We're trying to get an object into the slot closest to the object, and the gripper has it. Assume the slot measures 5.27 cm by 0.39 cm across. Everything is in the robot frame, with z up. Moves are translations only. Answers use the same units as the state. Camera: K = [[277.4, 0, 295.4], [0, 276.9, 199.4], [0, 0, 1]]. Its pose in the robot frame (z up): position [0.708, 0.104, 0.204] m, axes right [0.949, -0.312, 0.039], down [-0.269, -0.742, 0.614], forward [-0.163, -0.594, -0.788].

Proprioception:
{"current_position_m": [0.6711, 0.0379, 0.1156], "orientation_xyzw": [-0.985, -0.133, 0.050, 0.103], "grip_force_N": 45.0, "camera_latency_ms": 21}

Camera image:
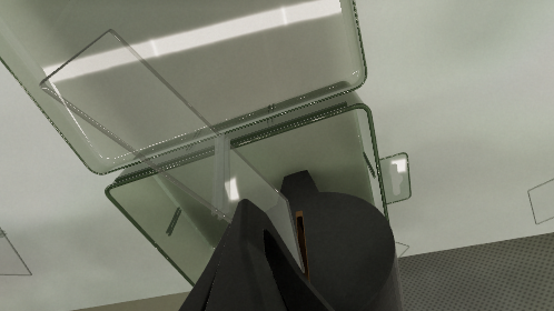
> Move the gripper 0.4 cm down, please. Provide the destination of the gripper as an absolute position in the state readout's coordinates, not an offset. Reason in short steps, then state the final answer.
Now at [0.6711, 0.0379, 0.1156]
Move by [0.0000, 0.0000, -0.0040]
x: 0.6711 + 0.0000 = 0.6711
y: 0.0379 + 0.0000 = 0.0379
z: 0.1156 - 0.0040 = 0.1116
Answer: [0.6711, 0.0379, 0.1116]
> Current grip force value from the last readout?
45.0 N
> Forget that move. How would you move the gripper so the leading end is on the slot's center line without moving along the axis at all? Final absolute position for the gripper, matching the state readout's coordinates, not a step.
[0.6713, 0.0379, 0.1157]
